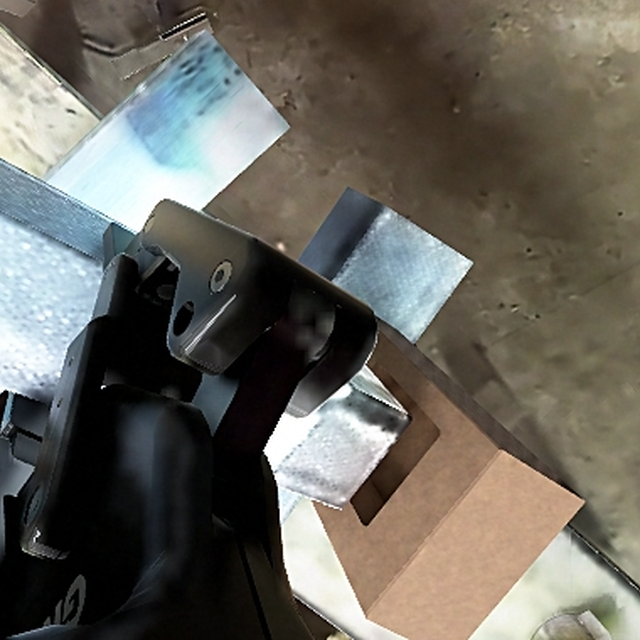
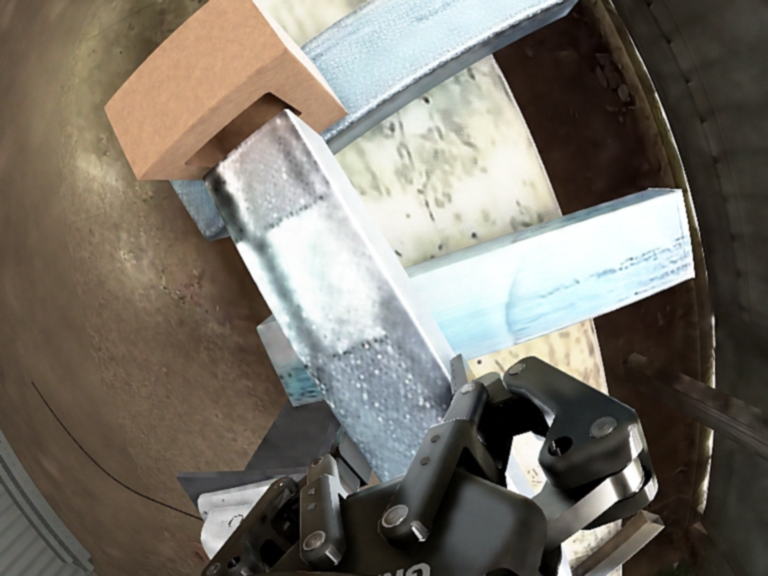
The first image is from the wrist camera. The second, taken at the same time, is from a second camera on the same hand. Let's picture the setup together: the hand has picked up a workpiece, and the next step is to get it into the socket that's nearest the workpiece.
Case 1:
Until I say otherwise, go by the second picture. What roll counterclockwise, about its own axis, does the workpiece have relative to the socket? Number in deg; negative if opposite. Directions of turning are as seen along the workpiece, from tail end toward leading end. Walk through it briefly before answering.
Across its leading end, its midline runs from (228, 186) to (307, 124)
Matched to the socket, that would run from (228, 186) to (306, 124)
So it's rolled about 1° clockwise
=> -1
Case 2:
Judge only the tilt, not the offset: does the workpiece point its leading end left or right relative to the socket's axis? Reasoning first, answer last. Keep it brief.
Leading end at (265, 155)
50 mm back along its center line: (311, 235)
If it were straight, that would be at (316, 235)
The difference has a component of 4.6 px left
At about 2.03 px/mm, that's 4.6 / 2.03 = 2.3 mm
Its tail end leans asin(2.3 / 50) = 3° that way, so its leading end points right
=> right
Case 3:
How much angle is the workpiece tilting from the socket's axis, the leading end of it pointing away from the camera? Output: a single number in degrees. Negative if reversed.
10
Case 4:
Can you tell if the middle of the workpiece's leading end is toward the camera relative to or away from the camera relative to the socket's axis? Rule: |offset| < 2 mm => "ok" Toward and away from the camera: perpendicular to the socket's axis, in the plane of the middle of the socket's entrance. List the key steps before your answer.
The second picture: leading end at (265, 155), socket at (246, 135)
The first picture: leading end at (342, 420), socket at (371, 436)
Let g be the gap along the axis, d the offset away from the second picture's camera, and s the offset to the right in the second picture
s ≈ 3.0 mm
In the second picture it looks 14.6 mm out along the axis: 0.93 g + 0.38 d = 14.6
In the first picture it looks 0.2 mm across the axis (down is positive): -0.62 d + 0.78 s = 0.2
Solving: g = 14.3 mm, d = 3.5 mm
=> away
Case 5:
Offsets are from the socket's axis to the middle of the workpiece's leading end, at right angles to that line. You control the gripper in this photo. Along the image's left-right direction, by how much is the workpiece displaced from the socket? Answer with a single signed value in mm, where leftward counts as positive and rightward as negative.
-3.0 mm
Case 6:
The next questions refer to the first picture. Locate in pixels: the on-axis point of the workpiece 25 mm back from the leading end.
(306, 403)
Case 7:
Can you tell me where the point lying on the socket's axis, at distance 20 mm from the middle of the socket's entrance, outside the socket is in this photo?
(339, 418)
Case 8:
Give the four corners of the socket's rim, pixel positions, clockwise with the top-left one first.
(377, 360), (442, 432), (365, 529), (315, 440)
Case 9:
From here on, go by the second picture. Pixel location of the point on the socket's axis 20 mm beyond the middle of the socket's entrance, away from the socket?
(265, 165)
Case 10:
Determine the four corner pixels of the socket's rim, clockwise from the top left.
(182, 164), (268, 91), (302, 113), (231, 169)
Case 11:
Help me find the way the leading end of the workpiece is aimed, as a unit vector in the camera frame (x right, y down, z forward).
[-0.52, -0.86, 0.02]
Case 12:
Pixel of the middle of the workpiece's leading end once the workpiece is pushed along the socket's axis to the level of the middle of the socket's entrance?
(252, 134)
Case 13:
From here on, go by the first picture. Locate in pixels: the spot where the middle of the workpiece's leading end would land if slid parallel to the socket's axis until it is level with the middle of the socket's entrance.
(364, 433)
